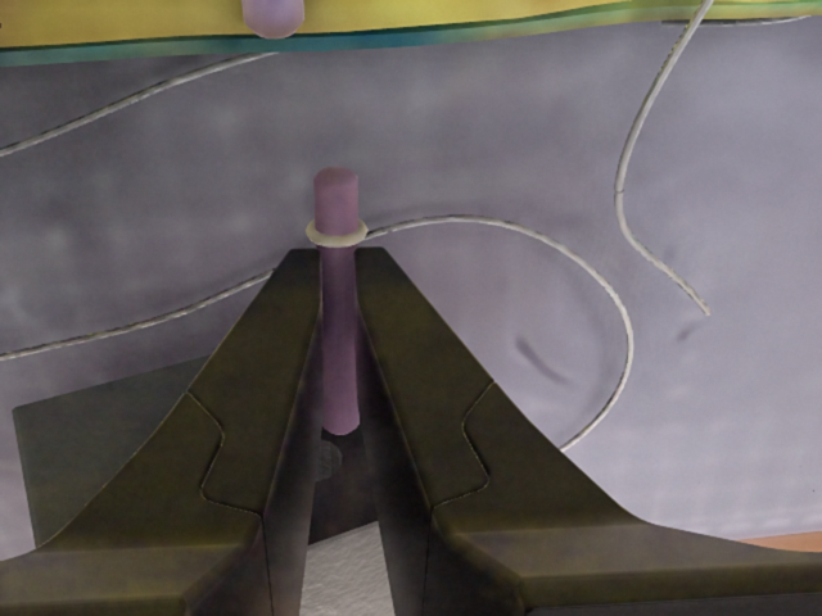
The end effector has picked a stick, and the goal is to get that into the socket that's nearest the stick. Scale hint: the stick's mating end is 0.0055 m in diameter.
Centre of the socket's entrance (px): (313, 459)
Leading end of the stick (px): (340, 426)
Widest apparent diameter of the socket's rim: 57 px
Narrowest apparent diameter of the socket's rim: 42 px
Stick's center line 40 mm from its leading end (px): (335, 172)
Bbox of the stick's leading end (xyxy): [321, 414, 359, 438]
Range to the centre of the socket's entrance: 13.6 cm
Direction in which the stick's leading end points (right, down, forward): [-0.02, 0.86, 0.51]
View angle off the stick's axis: 51.7°
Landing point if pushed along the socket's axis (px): (341, 447)
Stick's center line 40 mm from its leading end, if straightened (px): (331, 189)
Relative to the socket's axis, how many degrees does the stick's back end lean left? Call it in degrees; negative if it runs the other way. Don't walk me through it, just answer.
-1.1
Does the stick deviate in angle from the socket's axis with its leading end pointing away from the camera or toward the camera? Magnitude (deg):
Toward, 6.6°
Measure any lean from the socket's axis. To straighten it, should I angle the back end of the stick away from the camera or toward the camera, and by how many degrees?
Toward the camera, 6.6 degrees
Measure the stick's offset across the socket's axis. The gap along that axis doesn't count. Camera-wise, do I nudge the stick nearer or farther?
nearer
